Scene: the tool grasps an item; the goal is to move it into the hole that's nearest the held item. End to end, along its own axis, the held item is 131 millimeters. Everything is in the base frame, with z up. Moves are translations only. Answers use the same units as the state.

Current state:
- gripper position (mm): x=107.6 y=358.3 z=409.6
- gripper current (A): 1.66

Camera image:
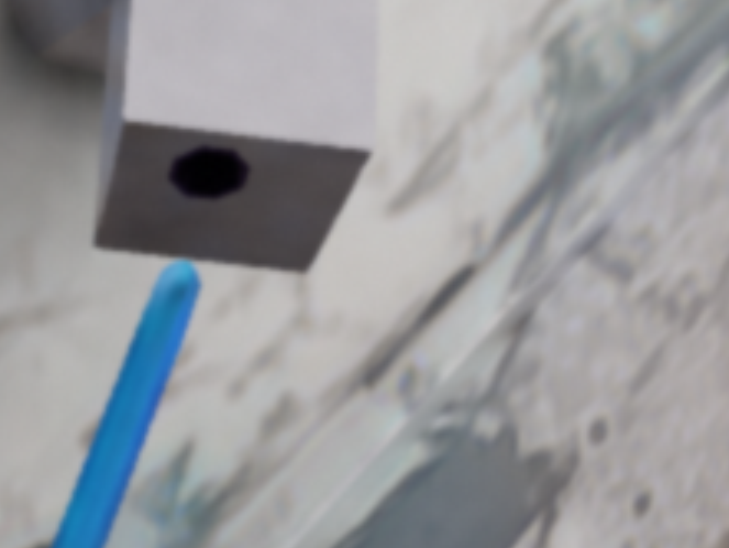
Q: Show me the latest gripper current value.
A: 1.66 A
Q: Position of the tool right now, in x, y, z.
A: x=107.6 y=358.3 z=409.6
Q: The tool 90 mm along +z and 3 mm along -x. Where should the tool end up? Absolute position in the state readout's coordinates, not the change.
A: x=104.6 y=358.3 z=499.6
